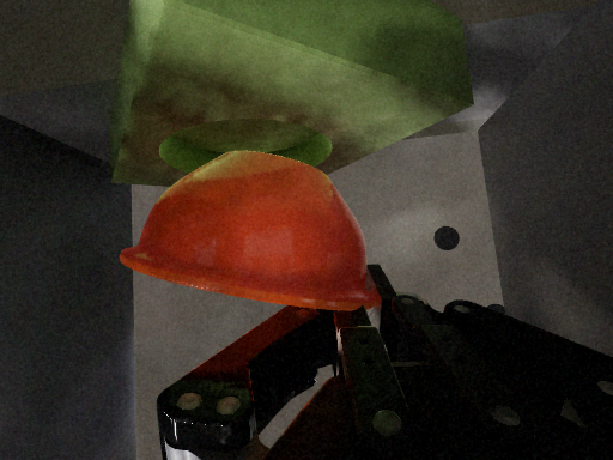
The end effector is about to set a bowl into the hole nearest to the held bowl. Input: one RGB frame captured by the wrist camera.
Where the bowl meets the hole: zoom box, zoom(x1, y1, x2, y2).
zoom(150, 40, 520, 410)
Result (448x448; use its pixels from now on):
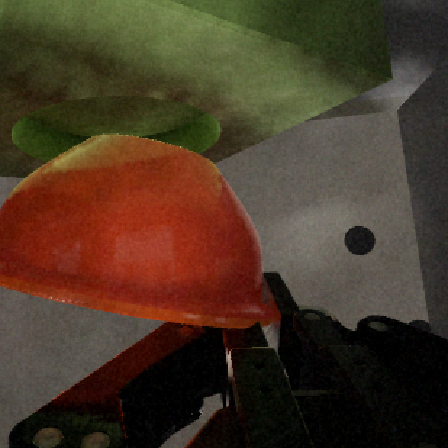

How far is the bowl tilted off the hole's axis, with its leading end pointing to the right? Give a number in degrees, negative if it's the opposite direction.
+15

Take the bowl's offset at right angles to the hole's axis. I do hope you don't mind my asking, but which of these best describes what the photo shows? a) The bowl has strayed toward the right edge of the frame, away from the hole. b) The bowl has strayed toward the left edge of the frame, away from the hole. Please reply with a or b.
a

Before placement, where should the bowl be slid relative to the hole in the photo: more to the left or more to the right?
It should be slid more to the left.

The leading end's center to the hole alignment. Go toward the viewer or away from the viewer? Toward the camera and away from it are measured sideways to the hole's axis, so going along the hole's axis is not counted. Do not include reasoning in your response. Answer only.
away

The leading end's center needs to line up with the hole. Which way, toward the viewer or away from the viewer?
away

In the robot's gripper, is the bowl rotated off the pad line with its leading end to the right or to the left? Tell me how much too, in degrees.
12° right

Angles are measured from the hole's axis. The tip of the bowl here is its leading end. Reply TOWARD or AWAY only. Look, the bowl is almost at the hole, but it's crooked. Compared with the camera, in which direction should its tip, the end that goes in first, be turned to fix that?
AWAY

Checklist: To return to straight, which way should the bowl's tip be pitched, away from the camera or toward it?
The tip should be pitched 5° away from the camera.
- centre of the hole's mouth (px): (120, 141)
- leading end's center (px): (153, 156)
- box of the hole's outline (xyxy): [11, 96, 220, 169]
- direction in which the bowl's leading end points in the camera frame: [0.19, -0.98, 0.07]
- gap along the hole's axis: 9.2 mm
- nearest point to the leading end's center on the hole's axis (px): (122, 163)
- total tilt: 16°
